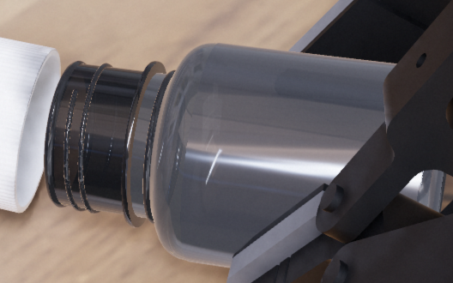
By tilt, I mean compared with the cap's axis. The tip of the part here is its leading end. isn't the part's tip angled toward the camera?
no
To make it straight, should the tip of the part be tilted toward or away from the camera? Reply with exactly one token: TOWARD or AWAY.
TOWARD
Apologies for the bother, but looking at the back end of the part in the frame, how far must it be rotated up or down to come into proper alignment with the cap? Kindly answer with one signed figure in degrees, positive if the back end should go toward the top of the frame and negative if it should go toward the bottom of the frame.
-4.2°
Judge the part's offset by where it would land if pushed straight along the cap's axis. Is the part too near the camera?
No
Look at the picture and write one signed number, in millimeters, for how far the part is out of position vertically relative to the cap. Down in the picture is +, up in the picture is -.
-0.6 mm
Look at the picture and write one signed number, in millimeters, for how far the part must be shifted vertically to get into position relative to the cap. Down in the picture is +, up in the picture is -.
+0.6 mm
